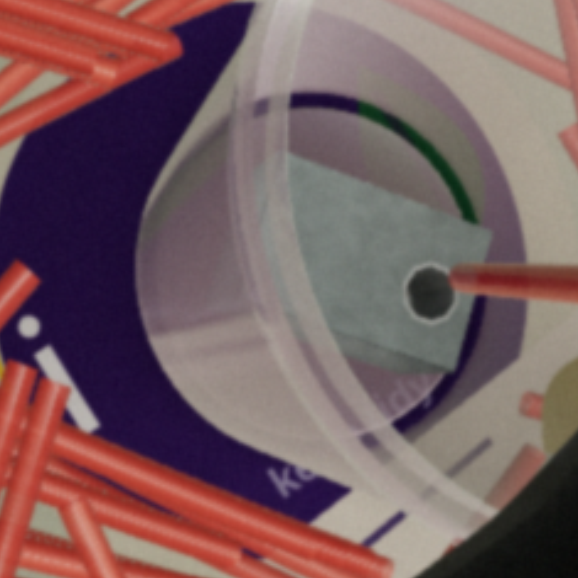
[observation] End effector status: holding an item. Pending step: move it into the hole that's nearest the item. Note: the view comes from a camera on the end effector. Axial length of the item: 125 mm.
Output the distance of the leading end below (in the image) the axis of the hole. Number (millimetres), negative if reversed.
-1.6

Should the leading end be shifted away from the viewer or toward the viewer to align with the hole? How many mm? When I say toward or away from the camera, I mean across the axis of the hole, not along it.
6.1 mm toward

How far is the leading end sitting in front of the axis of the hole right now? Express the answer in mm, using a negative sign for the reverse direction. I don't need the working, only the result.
-6.1

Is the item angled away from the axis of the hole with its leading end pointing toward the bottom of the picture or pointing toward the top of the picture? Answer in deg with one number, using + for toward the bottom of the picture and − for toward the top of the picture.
-5

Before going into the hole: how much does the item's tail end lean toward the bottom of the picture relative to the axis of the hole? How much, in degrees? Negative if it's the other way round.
5

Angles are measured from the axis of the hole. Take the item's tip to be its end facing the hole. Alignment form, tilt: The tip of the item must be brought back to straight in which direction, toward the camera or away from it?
The tip must be brought back 8° toward the camera.

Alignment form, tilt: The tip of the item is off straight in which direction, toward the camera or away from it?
The tip is off straight by 8° away from the camera.
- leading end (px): (462, 277)
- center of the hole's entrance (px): (430, 293)
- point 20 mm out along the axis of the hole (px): (475, 284)
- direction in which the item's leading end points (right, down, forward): [-0.36, 0.01, 0.93]
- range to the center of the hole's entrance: 22.7 cm
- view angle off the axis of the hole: 23°
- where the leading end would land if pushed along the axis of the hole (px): (458, 278)
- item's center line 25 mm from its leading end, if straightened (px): (522, 263)
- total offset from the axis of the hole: 6.3 mm
